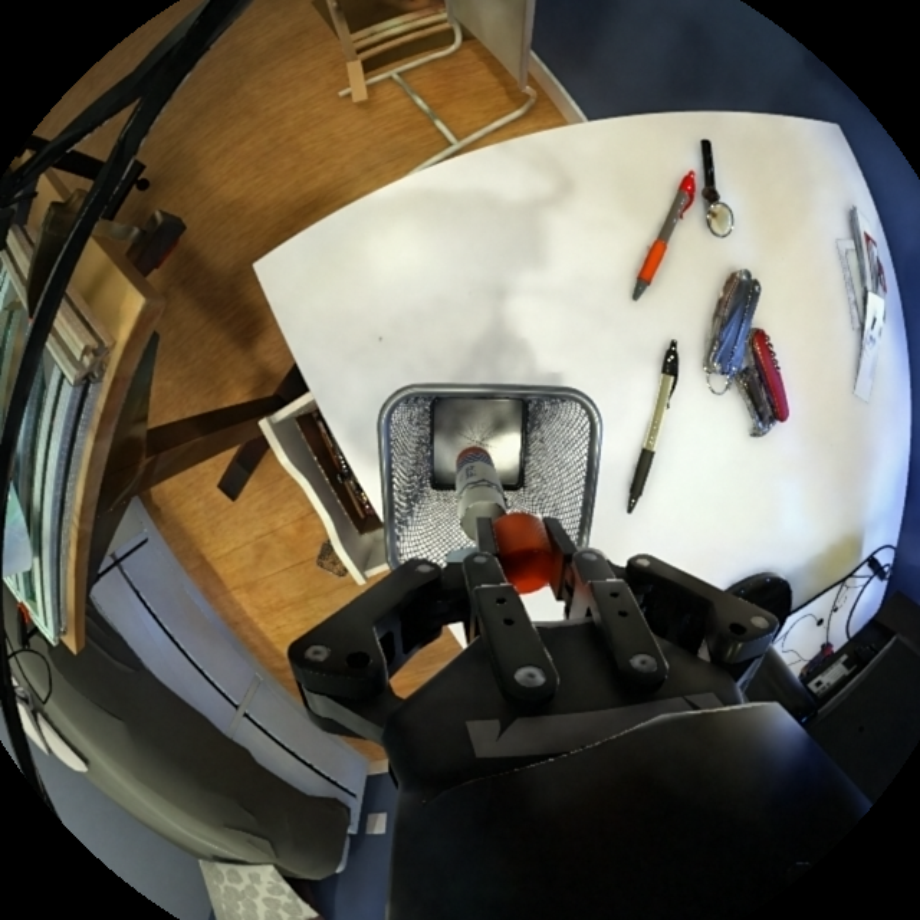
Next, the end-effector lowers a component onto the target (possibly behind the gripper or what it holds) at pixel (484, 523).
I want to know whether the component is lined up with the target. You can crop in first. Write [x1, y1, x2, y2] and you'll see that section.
[430, 420, 610, 600]
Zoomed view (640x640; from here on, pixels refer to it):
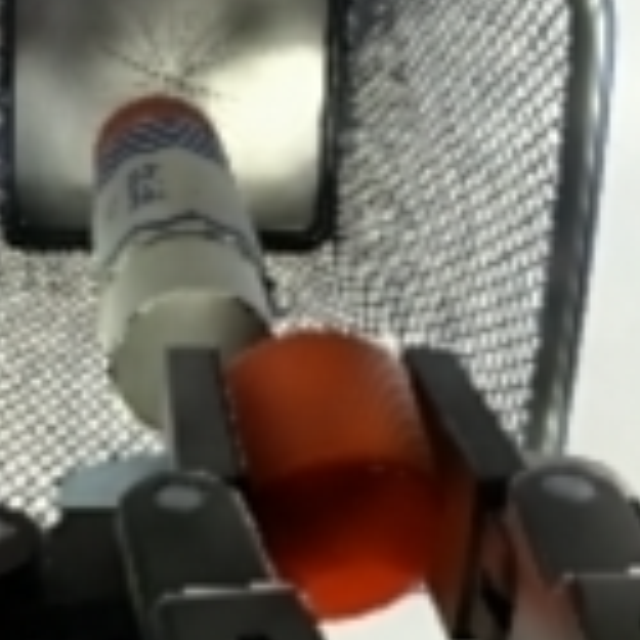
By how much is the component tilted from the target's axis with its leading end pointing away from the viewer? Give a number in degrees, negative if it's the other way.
-10
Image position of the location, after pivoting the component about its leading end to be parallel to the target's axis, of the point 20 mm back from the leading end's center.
(335, 498)
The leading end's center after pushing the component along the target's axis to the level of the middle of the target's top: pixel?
(295, 371)
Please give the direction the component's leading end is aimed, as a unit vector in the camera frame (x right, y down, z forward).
[-0.01, -0.44, 0.90]
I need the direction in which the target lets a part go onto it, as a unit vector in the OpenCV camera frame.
[-0.01, -0.28, 0.96]
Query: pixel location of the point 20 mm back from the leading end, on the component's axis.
(332, 522)
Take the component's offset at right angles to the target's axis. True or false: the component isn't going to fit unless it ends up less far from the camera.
True
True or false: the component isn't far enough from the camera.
False
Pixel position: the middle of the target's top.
(195, 368)
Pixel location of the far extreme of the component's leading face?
(326, 493)
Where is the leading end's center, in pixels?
(309, 416)
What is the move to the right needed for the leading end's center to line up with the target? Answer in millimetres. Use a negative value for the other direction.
-13.0
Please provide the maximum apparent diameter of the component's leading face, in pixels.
214 px
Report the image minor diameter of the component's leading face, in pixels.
165 px
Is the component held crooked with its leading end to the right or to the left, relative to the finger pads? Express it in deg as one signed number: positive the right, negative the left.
0
